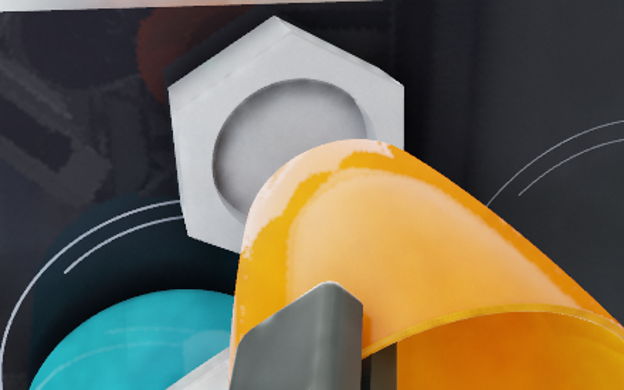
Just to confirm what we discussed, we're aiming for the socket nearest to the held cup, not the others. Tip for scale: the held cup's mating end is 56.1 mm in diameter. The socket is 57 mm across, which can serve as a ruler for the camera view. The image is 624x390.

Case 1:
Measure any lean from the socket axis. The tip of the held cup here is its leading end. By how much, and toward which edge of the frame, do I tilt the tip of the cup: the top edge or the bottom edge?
10° toward the bottom edge
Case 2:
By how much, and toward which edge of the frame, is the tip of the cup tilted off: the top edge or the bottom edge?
10° toward the top edge
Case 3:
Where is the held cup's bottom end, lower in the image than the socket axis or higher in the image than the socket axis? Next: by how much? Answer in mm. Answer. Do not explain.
7.0 mm higher
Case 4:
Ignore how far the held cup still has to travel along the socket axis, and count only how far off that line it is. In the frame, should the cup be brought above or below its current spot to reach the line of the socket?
Below
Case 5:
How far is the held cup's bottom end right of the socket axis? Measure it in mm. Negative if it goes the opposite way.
-3.1
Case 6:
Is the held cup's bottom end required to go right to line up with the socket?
yes
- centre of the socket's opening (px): [297, 161]
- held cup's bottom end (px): [343, 224]
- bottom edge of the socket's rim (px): [299, 237]
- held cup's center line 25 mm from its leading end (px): [370, 285]
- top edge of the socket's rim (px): [295, 78]
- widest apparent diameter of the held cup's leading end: 199 px
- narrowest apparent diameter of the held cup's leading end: 157 px
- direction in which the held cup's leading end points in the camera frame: [-0.27, -0.50, 0.83]
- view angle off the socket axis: 24°
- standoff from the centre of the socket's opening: 65.3 mm
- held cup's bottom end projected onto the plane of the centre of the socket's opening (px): [287, 142]
